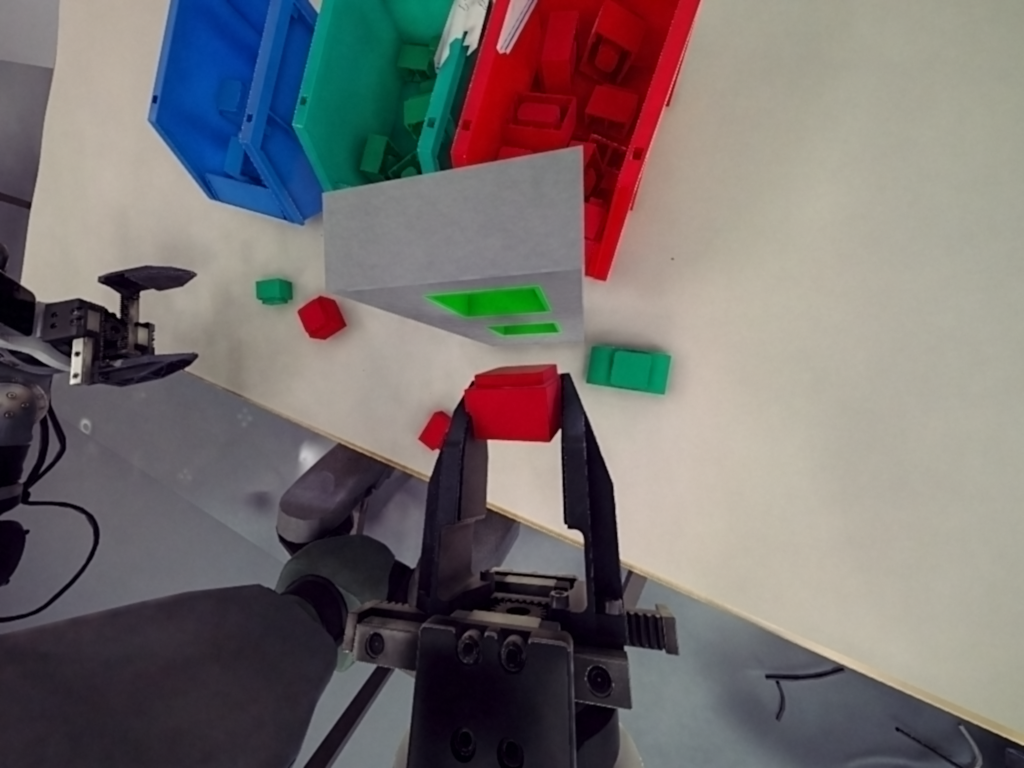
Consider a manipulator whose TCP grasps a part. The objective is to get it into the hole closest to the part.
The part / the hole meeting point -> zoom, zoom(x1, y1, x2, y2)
zoom(360, 180, 690, 510)
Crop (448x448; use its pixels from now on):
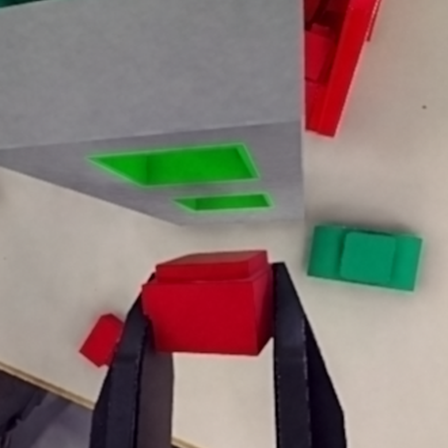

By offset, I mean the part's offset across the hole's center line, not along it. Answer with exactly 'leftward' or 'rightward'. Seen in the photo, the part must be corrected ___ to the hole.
leftward

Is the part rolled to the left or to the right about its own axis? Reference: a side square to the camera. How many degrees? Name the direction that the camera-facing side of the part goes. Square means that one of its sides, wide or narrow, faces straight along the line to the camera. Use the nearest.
left, 21.8 deg

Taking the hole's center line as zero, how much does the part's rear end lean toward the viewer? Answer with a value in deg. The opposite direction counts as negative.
-7.9

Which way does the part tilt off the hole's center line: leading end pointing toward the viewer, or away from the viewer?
toward

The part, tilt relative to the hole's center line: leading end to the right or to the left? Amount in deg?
left, 4.5 deg

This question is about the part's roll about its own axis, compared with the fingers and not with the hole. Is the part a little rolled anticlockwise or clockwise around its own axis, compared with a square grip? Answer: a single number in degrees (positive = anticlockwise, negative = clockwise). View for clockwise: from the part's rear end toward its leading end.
9.4

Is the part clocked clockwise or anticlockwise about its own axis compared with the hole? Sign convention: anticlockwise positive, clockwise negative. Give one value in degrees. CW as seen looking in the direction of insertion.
9.6

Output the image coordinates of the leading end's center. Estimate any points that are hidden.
(213, 256)

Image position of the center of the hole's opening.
(183, 169)

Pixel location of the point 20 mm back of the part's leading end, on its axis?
(219, 324)

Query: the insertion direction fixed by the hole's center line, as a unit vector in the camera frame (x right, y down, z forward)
[-0.02, -1.00, -0.02]

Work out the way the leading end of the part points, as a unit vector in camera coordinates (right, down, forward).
[-0.10, -0.98, -0.16]

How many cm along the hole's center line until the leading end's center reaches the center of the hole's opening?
2.53 cm

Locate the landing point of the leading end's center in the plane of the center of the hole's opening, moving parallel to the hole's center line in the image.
(211, 166)

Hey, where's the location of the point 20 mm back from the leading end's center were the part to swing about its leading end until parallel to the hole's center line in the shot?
(214, 327)
